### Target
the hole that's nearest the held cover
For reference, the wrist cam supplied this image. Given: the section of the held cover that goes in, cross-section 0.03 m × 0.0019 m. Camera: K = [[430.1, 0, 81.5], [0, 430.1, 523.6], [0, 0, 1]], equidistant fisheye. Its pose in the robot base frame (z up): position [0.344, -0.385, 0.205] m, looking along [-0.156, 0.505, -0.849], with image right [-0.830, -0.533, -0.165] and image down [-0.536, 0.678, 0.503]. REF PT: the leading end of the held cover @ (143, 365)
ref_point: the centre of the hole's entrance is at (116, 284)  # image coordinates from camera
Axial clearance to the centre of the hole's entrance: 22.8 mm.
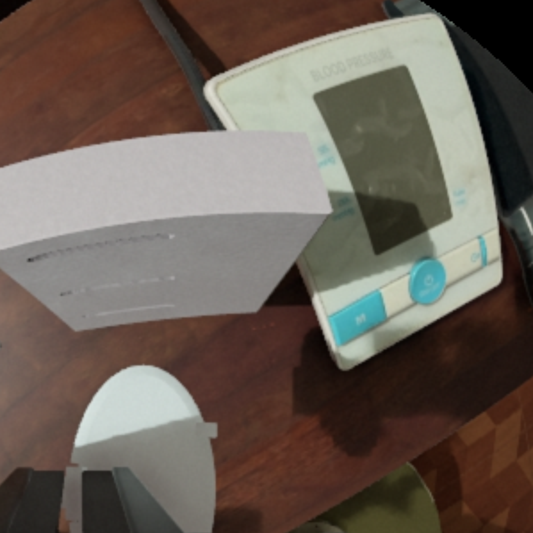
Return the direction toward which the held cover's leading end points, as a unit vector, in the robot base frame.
[0.53, -0.74, -0.42]
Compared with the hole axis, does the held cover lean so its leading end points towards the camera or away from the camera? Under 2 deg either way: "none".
away
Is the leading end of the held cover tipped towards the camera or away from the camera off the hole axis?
away
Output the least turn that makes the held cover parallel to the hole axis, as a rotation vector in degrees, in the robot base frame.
[-5, -7, 6]
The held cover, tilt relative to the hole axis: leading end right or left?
right
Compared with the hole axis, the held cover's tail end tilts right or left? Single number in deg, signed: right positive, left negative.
-7
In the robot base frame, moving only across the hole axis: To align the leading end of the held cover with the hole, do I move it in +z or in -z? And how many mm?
+z, 2 mm
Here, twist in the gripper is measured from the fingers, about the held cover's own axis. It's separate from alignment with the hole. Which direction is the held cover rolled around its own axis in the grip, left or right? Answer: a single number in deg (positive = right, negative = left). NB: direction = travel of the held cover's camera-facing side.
-7
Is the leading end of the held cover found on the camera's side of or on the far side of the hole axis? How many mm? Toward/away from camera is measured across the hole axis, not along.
far side, 2 mm
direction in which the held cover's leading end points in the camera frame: [0.02, -0.99, -0.10]
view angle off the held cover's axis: 74 deg
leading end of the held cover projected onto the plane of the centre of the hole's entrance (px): (132, 284)
